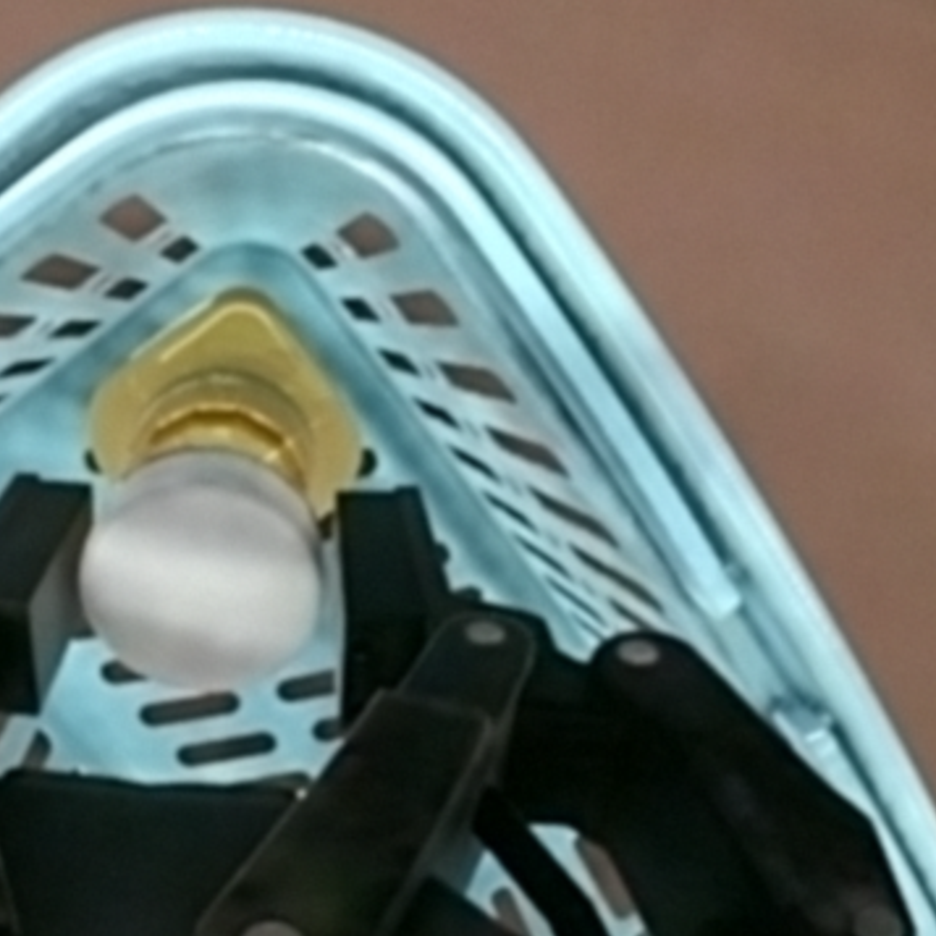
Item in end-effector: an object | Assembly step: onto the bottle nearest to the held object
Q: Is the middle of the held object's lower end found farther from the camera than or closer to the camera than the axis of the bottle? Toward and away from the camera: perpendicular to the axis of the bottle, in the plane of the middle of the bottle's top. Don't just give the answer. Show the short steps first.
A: Leading end at (208, 549), bottle at (214, 508)
Gap along the axis ≈ 6.3 mm
Pushed straight on, it lands at (210, 538)
Its miss has a component of 30.2 px farther from the camera
Scale that way ≈ 5.38 px/mm
Offset = 30.2 / 5.38 = 5.6 mm
Final answer: farther
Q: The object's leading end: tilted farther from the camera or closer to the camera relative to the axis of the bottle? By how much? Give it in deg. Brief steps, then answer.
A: Leading end at (208, 549)
10 mm back along its center line: (203, 575)
If it were straight, that would be at (206, 567)
The difference has a component of 9.5 px farther from the camera
At about 5.79 px/mm, that's 9.5 / 5.79 = 1.6 mm
Its tail end leans asin(1.6 / 10) = 9° that way, so its leading end points closer to the camera
Final answer: 9° closer
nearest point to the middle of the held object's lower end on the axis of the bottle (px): (213, 518)
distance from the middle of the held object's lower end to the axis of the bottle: 5.6 mm
